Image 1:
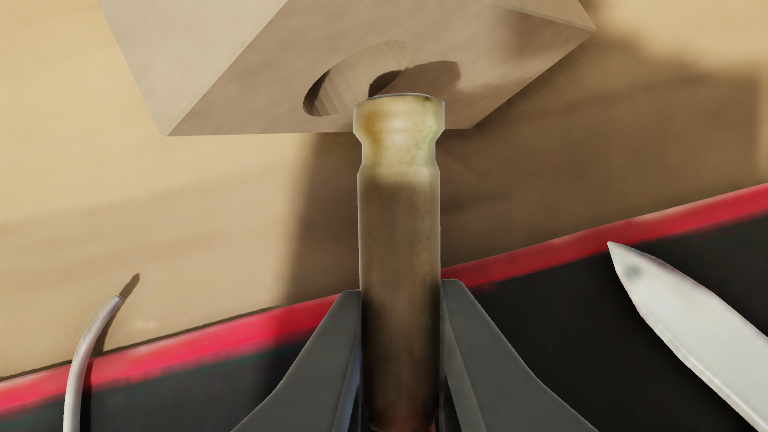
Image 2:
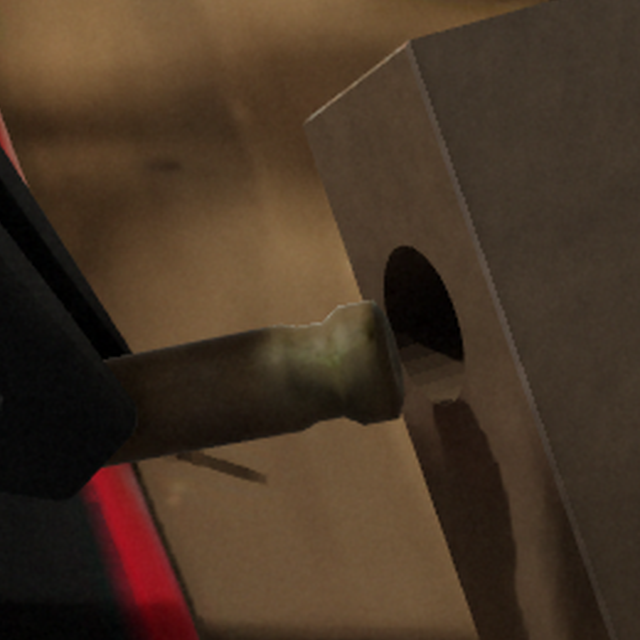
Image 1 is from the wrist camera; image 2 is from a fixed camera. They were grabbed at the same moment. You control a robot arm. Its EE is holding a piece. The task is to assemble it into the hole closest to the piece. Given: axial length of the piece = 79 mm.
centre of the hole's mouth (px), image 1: [357, 80]
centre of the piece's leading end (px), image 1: [398, 98]
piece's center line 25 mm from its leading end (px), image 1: [405, 254]
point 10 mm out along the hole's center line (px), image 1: [386, 131]
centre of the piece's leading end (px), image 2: [395, 356]
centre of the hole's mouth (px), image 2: [423, 325]
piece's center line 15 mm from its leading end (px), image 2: [266, 386]
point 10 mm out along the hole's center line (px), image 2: [345, 349]
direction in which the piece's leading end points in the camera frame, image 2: [0.97, -0.22, -0.07]
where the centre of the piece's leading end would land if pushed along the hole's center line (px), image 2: [441, 342]
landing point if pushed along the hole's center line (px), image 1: [381, 68]
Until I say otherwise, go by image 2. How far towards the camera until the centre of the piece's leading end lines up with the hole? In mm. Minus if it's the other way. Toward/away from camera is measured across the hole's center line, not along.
-3.6
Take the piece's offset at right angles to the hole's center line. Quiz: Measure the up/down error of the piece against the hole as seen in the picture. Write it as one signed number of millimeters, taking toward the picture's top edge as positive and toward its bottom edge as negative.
-2.5 mm
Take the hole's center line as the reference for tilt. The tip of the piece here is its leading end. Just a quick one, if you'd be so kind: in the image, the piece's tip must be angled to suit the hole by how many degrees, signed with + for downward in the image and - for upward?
-4.3°
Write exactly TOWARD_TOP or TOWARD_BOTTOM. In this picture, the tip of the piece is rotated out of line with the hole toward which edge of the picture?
TOWARD_BOTTOM
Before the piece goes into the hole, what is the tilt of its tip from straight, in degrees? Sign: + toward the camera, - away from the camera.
+27.1°
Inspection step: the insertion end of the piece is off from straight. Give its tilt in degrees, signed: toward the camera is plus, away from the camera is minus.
27.1°
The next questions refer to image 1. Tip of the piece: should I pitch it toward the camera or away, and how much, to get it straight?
Away, 8.0°
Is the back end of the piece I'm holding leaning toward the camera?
No.
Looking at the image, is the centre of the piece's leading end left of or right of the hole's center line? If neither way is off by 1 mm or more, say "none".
right
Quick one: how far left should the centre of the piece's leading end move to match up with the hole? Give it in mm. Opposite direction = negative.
4.3
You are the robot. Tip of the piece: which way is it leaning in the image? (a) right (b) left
a
